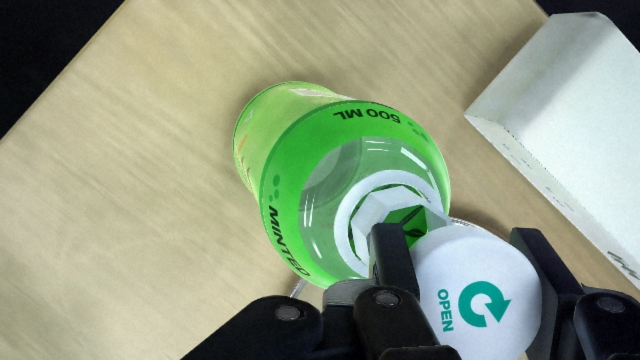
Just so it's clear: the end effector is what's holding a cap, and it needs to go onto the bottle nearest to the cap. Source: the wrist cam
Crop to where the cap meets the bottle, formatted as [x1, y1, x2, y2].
[310, 110, 560, 360]
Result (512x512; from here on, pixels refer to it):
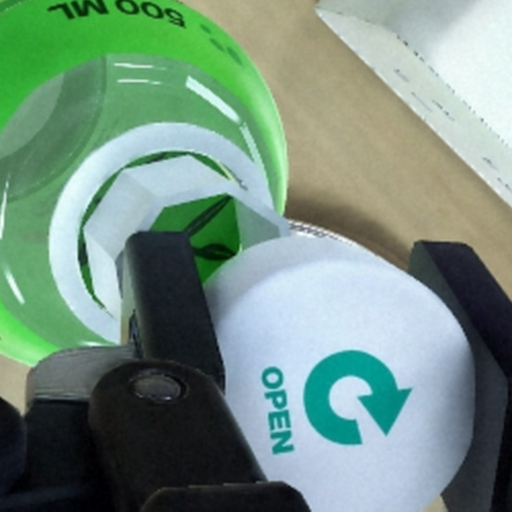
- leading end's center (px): [301, 360]
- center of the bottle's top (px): [208, 276]
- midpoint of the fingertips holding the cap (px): [291, 306]
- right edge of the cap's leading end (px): [428, 357]
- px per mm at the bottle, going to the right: 7.6
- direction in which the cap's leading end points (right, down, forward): [0.01, -0.03, 1.00]
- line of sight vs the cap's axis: 15 degrees
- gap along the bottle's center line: 13.6 mm
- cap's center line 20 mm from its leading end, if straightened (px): [375, 424]
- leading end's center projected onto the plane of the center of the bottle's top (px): [260, 324]
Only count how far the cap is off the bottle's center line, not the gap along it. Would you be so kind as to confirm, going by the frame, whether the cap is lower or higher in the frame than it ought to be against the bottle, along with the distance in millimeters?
Lower, 6.7 mm
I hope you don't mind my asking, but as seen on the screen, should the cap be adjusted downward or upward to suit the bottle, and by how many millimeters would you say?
Upward, 6.7 mm
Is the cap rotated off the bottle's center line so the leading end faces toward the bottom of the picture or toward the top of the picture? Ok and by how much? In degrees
down, 9 degrees
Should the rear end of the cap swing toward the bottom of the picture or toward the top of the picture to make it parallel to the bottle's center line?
down
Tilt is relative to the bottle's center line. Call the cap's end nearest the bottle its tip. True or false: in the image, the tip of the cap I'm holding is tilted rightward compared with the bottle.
True
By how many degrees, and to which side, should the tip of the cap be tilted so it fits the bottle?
11° to the left
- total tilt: 14 degrees
